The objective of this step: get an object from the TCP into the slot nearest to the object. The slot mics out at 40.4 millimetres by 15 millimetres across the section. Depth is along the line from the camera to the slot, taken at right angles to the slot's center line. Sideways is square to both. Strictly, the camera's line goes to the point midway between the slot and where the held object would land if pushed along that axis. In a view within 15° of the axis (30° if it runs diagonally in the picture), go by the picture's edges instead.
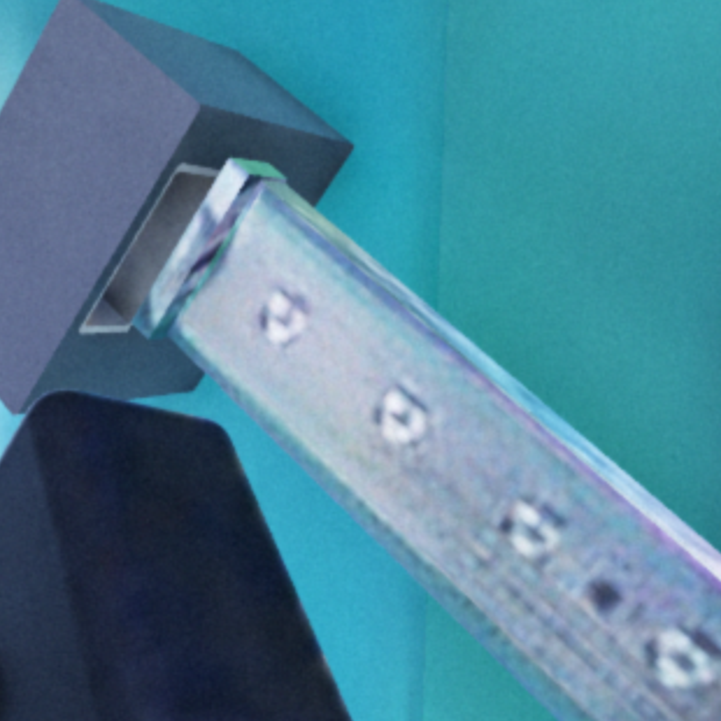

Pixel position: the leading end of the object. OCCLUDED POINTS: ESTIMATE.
(198, 242)
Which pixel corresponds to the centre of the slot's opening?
(151, 252)
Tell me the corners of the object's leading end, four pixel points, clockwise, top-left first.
(227, 156), (268, 163), (172, 319), (128, 322)
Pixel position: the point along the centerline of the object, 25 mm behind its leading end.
(284, 322)
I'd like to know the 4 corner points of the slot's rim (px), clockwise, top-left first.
(177, 170), (220, 178), (129, 325), (83, 326)
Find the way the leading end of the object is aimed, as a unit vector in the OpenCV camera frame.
[-0.70, -0.62, 0.37]
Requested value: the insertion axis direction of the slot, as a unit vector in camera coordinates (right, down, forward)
[-0.69, -0.62, 0.38]
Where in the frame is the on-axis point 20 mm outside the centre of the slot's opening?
(212, 310)
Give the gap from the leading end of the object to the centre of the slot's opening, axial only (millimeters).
13.6 mm
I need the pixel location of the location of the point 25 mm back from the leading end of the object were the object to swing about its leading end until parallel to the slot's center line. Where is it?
(282, 322)
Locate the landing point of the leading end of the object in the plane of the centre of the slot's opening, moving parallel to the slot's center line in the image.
(155, 202)
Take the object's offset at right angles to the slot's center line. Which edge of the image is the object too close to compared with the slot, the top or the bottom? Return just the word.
top
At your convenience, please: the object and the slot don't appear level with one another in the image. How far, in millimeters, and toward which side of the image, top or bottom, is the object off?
Toward the top, 8.0 mm
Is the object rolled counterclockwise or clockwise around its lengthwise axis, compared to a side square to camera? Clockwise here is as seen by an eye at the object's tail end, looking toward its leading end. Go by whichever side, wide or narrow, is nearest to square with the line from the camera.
Counterclockwise
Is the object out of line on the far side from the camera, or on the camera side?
On the camera side, 12.4 mm.
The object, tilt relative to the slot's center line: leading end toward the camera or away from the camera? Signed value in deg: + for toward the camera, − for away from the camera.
1
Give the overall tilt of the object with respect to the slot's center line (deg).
1°
